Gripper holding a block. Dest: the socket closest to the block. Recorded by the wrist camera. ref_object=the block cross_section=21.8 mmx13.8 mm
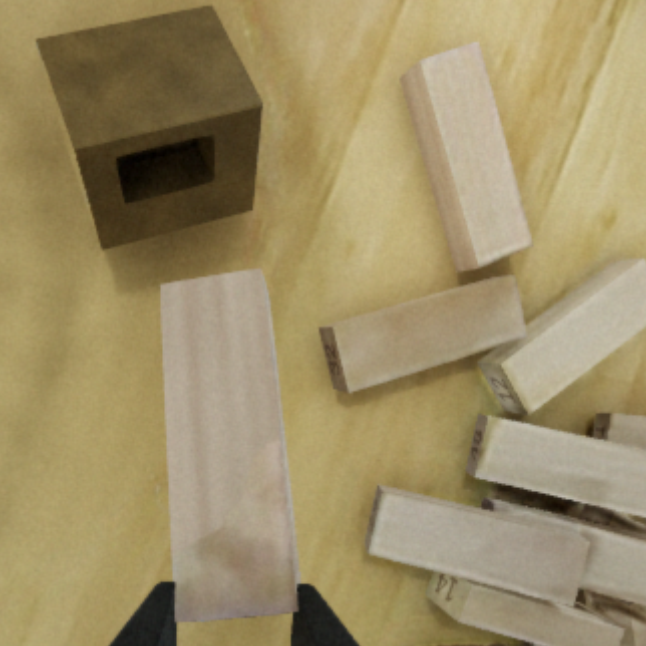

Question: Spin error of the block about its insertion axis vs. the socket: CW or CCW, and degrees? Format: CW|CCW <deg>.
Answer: CCW 13
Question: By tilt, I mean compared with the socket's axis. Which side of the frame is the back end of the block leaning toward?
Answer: Left
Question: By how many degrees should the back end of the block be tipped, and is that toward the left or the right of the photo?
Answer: 16°, toward the right.
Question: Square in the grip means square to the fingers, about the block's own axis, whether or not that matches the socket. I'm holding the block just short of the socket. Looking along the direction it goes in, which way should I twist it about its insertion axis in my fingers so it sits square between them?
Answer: Clockwise
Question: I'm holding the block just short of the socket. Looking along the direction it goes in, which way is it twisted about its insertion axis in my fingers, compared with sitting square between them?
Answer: Counterclockwise
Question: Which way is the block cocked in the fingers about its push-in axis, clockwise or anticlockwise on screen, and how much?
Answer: anticlockwise, 11°
